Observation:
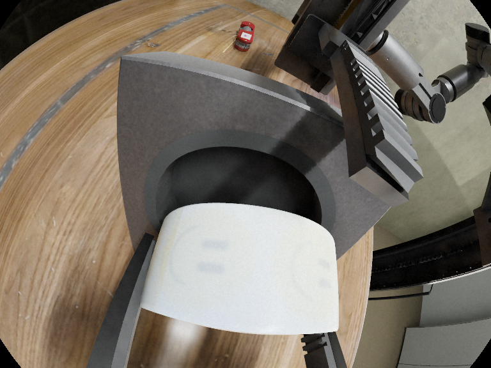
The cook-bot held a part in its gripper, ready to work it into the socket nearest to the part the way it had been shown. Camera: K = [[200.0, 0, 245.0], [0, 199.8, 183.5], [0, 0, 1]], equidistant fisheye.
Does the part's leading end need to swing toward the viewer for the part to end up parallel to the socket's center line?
no

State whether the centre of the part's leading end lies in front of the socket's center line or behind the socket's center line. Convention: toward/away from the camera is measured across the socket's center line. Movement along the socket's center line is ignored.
behind

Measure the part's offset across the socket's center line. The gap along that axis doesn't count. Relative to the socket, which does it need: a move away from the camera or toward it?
toward
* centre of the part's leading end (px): [245, 249]
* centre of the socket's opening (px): [233, 224]
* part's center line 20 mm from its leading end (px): [237, 300]
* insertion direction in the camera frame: [0.11, -0.59, 0.80]
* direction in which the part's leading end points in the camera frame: [0.13, -0.77, 0.62]
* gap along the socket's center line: 7.2 mm
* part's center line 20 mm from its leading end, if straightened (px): [238, 297]
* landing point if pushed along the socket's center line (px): [247, 235]
